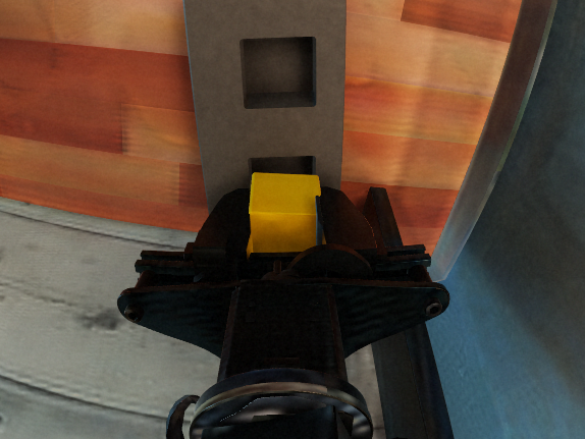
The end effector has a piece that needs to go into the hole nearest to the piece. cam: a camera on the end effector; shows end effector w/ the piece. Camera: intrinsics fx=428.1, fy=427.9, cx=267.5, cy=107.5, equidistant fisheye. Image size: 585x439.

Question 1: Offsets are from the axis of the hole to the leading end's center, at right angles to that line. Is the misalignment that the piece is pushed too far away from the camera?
Yes
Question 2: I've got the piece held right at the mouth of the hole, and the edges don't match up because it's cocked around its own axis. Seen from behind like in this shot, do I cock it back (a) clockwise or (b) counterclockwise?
b
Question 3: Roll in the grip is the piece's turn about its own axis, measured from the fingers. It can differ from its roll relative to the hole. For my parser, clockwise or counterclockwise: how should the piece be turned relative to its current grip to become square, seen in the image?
counterclockwise
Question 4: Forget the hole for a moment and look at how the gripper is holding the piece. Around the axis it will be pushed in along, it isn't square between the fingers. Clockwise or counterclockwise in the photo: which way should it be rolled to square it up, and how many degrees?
counterclockwise, 5 degrees
